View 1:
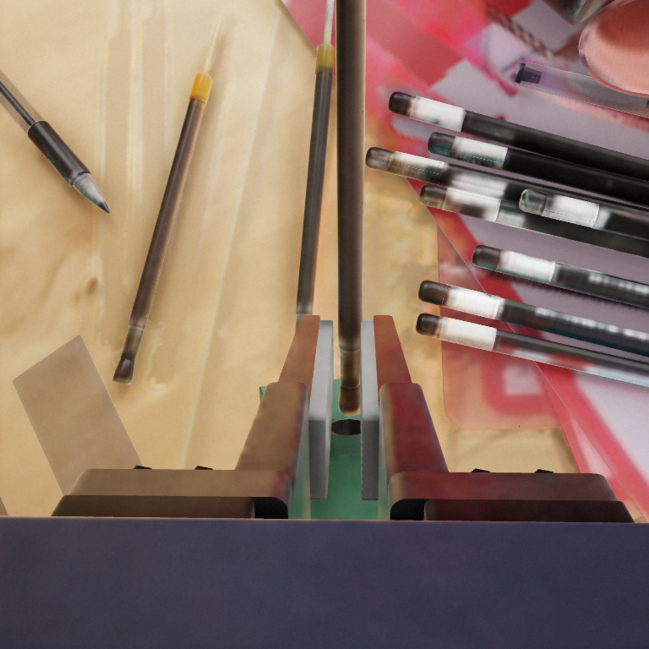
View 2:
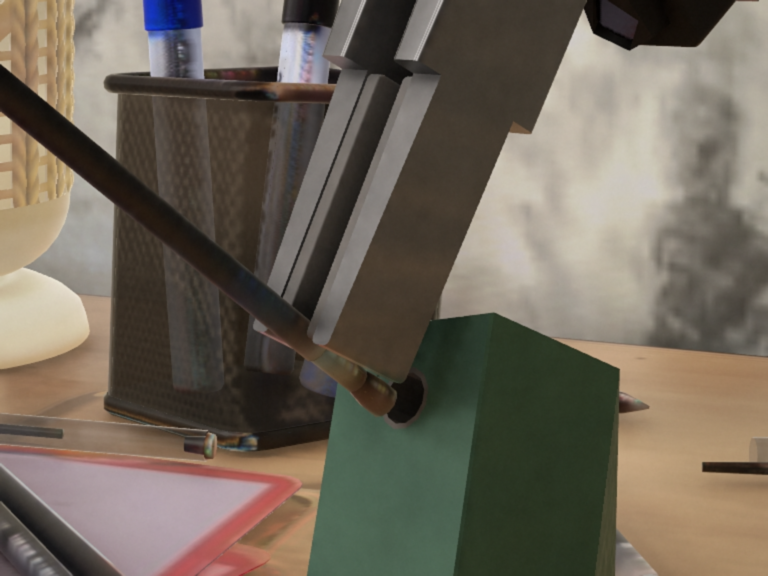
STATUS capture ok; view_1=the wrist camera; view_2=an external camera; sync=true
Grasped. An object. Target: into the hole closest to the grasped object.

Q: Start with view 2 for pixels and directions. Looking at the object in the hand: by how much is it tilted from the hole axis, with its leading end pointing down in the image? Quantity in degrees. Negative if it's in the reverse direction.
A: 14
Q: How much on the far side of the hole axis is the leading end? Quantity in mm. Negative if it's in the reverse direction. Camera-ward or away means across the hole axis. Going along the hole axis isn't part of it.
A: 0.3
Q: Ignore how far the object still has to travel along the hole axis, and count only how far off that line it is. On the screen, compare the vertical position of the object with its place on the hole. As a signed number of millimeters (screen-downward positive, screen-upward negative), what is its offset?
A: +2.0 mm
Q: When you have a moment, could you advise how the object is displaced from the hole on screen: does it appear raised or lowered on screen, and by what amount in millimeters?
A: Lowered, 2.0 mm
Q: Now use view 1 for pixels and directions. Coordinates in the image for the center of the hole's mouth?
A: (348, 427)
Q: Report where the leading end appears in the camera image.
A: (350, 408)
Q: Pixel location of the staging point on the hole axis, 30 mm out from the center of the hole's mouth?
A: (346, 309)
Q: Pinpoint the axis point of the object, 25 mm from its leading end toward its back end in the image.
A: (350, 322)
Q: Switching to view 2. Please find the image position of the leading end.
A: (383, 402)
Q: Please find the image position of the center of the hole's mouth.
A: (404, 398)
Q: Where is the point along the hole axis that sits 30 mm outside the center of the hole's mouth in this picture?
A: (281, 349)
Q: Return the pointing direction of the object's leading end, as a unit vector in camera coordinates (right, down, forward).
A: [0.61, 0.53, 0.59]
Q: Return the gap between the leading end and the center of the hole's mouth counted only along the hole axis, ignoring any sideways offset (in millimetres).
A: 4.0
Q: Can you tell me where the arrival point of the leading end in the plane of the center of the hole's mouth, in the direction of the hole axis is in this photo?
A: (399, 408)
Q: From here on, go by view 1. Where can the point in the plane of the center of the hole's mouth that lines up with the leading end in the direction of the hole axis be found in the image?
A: (350, 423)
